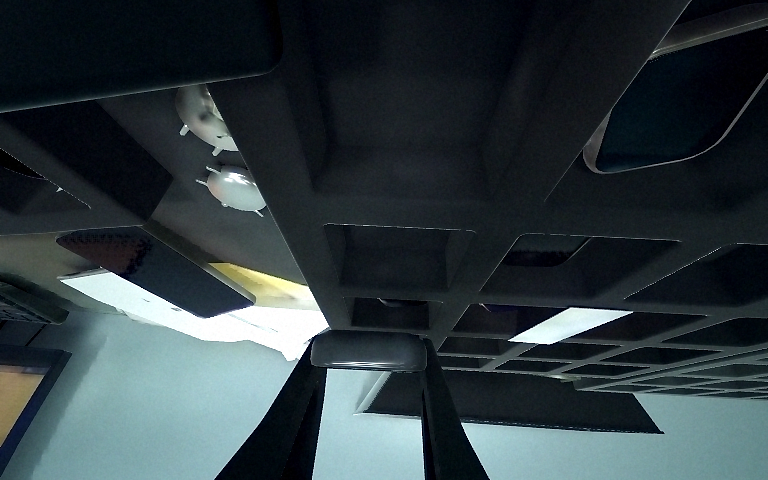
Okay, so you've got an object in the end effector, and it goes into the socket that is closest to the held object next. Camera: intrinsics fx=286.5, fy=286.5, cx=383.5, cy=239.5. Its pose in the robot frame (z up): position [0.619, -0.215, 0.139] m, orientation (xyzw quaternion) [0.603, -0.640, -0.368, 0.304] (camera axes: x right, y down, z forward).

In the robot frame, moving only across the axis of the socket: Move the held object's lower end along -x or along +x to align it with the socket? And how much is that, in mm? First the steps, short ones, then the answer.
Move right ≈ 7.7 mm, along [-0.10, -0.99, 0.00]
Move to the far side ≈ 10.5 mm, along [-0.99, 0.10, 0.00]
x: 7.7 × -0.1 + 10.5 × -0.99 = -11.2 mm
Final answer: -x, 11.2 mm
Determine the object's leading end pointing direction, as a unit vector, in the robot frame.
[0.18, -0.01, -0.98]
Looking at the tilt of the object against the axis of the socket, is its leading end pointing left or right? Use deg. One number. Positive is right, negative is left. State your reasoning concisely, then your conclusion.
Leading end at [373, 335]
10 mm back along its center line: [371, 364]
If it were straight, that would be at [371, 364]
The difference has a component of 0.3 px right
At about 2.81 px/mm, that's 0.3 / 2.81 = 0.1 mm
Its back end leans asin(0.1 / 10) = 1° that way, so its leading end points left
Final answer: -1
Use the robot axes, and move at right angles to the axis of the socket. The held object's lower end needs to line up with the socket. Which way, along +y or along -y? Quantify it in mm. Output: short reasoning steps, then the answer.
Move right ≈ 7.7 mm, along [-0.10, -0.99, 0.00]
Move to the far side ≈ 10.5 mm, along [-0.99, 0.10, 0.00]
y: 7.7 × -0.99 + 10.5 × 0.1 = -6.6 mm
Final answer: -y, 6.6 mm
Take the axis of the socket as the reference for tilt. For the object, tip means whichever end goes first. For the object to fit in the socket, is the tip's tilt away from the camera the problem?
No
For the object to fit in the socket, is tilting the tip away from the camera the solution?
Yes
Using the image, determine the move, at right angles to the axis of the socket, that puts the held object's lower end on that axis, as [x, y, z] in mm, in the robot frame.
[-11.3, -6.5, 0.0]
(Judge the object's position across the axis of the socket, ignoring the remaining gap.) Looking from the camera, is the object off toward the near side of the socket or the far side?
Near side
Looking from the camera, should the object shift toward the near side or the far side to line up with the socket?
Far side
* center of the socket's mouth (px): [395, 264]
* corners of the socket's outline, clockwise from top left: [320, 224], [478, 231], [448, 292], [338, 286]
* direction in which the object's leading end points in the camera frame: [0.04, -0.92, 0.39]
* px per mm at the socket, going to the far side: 1.0
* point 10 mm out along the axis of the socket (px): [394, 283]
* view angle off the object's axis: 86°
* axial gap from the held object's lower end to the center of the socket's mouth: 36.0 mm
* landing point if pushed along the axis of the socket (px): [379, 252]
